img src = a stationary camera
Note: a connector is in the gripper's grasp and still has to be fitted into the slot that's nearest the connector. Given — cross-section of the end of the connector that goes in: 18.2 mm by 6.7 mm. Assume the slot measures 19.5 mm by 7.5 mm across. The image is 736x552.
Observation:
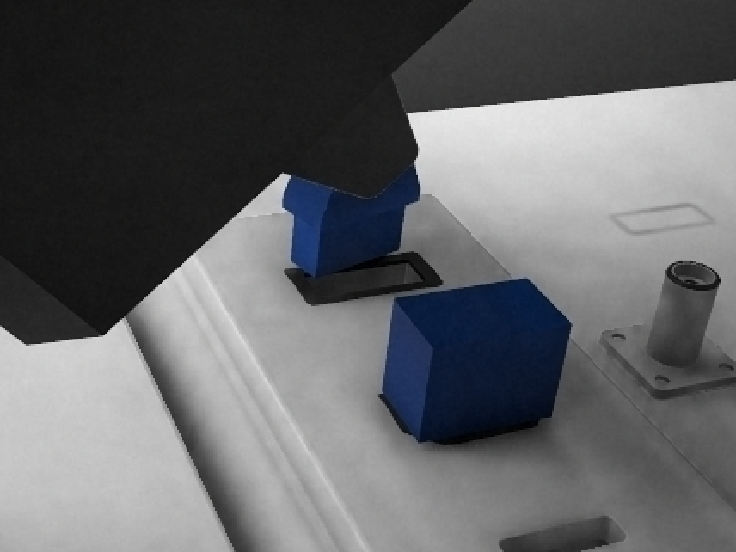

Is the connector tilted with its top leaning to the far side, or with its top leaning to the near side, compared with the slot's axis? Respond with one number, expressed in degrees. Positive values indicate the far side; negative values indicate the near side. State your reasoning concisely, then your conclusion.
If it were straight, the connector would be seen about 60° from end-on
It's seen about 61° from end-on
Its top leans 61 - 60 = 1° to the far side, so its bottom points to the near side
Answer: 1
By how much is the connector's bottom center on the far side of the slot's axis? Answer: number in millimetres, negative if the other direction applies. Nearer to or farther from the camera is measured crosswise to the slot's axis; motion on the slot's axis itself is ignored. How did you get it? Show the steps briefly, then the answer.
Bottom at [345, 254], slot at [365, 277]
Gap along the axis ≈ 2.7 mm
Pushed straight in, it lands at [344, 268]
Its miss has a component of 6.4 px to the far side
Scale that way ≈ 3.1 px/mm
Offset = 6.4 / 3.1 = 2.1 mm
Answer: 2.1
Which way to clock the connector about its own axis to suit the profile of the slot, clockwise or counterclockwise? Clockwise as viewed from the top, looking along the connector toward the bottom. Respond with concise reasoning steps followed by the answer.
Across its bottom, its midline runs from [302, 269] to [386, 241]
Matched to the slot, that would run from [294, 261] to [395, 248]
So it's rolled about 17° counterclockwise
Answer: clockwise
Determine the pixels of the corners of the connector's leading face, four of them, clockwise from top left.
[289, 260], [373, 232], [399, 249], [315, 278]
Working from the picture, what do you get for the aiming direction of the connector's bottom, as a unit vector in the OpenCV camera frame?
[-0.08, 0.84, 0.54]
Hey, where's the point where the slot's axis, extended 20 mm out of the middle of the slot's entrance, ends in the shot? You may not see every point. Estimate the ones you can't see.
[376, 168]
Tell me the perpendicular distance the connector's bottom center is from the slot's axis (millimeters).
4.1 mm
